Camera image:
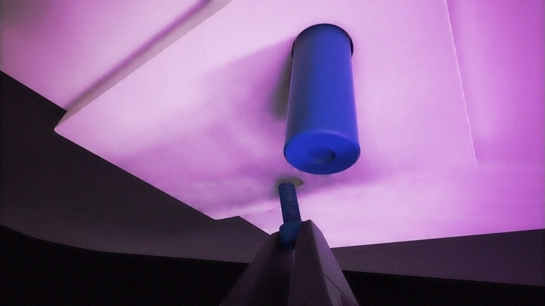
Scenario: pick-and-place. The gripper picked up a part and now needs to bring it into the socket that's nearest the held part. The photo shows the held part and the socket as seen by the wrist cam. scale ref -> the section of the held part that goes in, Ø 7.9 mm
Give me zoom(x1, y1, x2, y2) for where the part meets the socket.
zoom(240, 140, 350, 250)
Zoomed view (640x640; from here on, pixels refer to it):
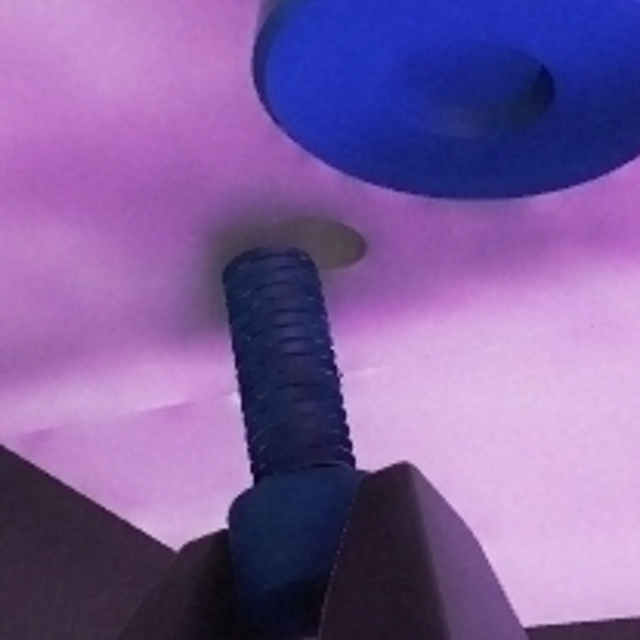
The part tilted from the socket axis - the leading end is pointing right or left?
Left
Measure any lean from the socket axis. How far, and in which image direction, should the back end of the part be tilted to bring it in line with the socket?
13° to the left
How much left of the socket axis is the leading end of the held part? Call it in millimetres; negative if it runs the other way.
3.4
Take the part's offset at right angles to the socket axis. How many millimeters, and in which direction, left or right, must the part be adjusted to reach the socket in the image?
3.4 mm, right
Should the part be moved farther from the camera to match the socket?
Yes
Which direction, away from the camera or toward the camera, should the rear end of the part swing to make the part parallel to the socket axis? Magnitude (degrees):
Away, 3°
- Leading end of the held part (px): (269, 271)
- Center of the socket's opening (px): (313, 246)
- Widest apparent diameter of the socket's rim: 104 px
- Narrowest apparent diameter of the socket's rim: 51 px
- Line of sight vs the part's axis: 59°
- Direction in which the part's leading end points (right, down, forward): [-0.12, -0.78, 0.62]
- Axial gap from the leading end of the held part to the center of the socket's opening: 5.1 mm
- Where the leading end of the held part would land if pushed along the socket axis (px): (274, 217)
